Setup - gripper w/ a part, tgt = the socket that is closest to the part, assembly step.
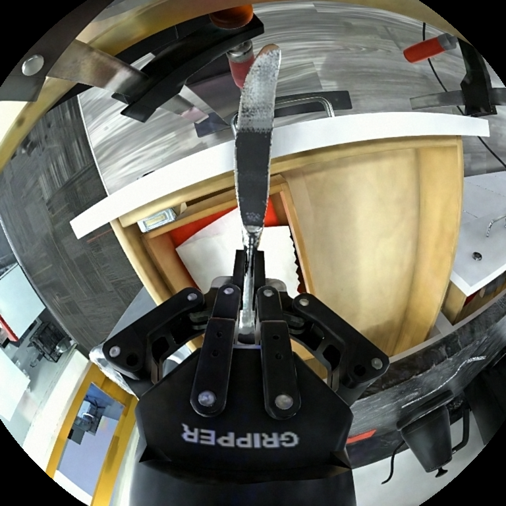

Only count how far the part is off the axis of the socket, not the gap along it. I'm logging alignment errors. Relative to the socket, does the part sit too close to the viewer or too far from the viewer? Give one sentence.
It sits too close to the viewer.

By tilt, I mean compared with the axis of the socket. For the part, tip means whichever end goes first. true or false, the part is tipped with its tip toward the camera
false

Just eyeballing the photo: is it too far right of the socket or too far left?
It's too far left.

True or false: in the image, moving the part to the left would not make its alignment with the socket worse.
False
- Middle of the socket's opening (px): (248, 338)
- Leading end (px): (244, 332)
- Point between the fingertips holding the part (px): (249, 261)
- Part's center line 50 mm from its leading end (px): (247, 298)
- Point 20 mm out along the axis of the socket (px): (249, 326)
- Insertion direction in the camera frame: [-0.07, 0.88, 0.47]
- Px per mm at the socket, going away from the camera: 0.7
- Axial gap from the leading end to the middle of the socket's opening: 12.2 mm
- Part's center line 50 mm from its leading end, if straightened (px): (247, 295)
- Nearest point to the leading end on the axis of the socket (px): (248, 331)
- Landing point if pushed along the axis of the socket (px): (244, 340)
